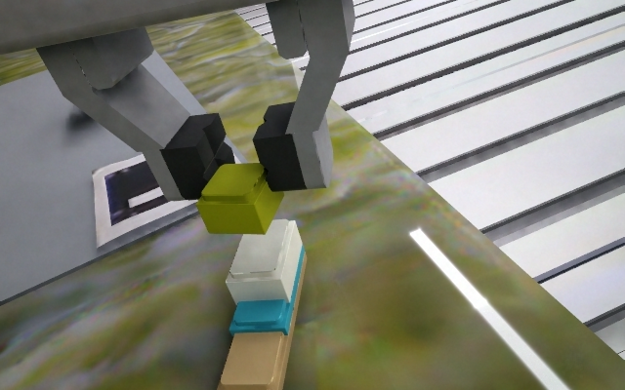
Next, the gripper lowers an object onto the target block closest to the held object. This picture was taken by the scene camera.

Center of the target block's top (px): (260, 244)
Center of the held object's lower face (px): (247, 213)
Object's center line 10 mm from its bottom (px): (236, 183)
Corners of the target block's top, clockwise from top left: (246, 221), (289, 217), (275, 271), (227, 274)
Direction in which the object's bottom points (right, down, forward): [0.21, 0.79, 0.57]
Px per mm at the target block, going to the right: 3.6
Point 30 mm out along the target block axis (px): (225, 154)
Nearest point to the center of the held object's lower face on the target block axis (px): (246, 208)
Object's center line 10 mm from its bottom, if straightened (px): (235, 182)
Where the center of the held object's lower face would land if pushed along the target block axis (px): (262, 249)

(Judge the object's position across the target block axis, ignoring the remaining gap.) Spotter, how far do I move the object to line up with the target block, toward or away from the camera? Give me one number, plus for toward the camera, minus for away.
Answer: -2.5 mm

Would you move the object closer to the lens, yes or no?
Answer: No

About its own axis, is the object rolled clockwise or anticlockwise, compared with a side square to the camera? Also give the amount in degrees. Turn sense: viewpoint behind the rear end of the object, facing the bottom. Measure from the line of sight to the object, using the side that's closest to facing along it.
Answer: Clockwise, 33.9 degrees

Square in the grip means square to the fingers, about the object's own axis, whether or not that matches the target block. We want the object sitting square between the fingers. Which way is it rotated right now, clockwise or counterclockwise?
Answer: Right now it's rotated clockwise, by 6.8°.

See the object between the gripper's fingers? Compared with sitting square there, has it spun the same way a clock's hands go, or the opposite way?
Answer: It has spun the same way as a clock's hands, by 6.8°.

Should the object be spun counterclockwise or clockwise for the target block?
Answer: Counterclockwise
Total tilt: 0.9 degrees
